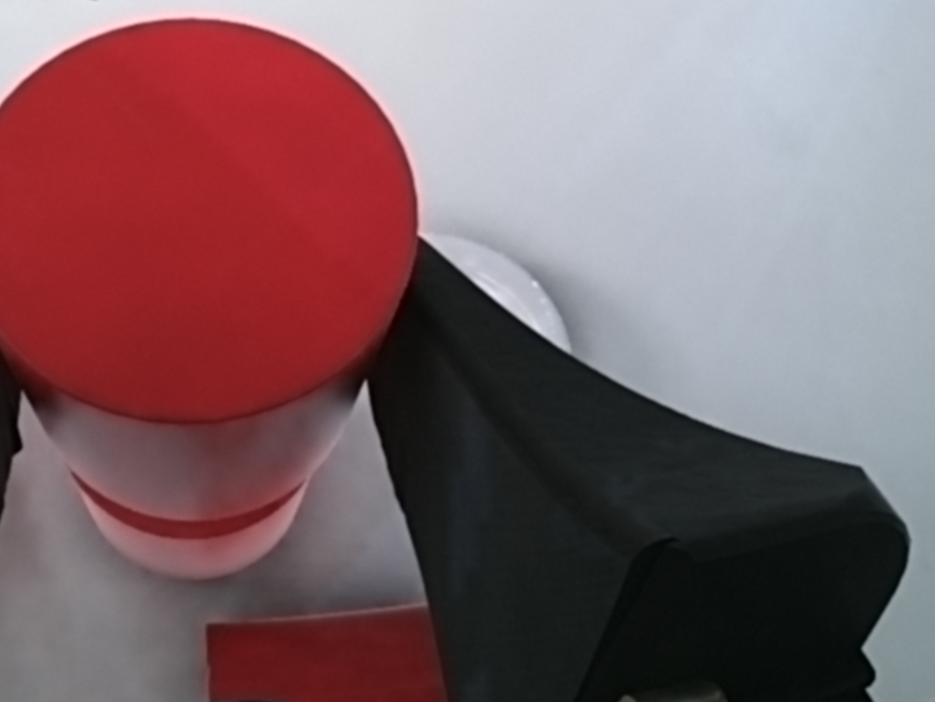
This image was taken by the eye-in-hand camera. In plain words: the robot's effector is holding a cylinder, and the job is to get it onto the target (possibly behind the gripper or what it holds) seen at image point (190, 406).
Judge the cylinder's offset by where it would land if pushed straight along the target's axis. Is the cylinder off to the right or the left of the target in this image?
The right
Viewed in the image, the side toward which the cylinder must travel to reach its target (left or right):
Left
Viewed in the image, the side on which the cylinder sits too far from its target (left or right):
Right
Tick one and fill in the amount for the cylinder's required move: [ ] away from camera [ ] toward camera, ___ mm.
Away from camera, 2.6 mm
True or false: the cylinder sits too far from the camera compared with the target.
False
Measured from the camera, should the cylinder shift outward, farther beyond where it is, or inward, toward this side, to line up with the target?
Outward
